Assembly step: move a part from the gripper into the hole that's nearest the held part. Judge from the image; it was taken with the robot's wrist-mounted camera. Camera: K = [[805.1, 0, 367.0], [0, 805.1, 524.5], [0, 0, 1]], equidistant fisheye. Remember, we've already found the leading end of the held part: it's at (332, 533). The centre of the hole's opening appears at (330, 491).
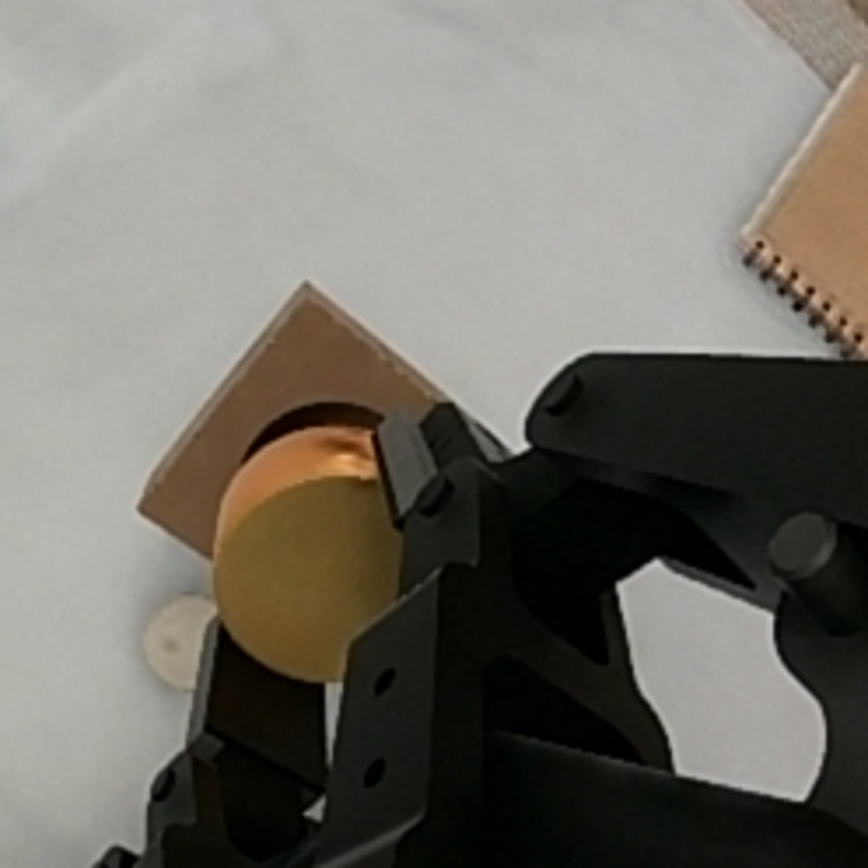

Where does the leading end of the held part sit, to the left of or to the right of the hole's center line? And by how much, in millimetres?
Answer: Left, 0.7 mm

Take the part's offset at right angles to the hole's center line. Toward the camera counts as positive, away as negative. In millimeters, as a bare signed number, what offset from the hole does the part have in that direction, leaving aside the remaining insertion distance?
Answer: 7.3

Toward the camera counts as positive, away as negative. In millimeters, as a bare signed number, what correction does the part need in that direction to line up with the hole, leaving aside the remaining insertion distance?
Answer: -7.3

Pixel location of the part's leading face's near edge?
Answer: (319, 425)

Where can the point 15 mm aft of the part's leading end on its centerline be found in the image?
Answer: (337, 575)

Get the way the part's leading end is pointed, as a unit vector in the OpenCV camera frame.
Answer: [-0.09, -0.44, 0.89]

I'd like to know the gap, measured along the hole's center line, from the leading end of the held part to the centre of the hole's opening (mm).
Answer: 35.0 mm

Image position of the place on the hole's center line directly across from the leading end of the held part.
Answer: (340, 568)

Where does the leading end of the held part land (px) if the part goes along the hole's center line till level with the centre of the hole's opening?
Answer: (324, 461)
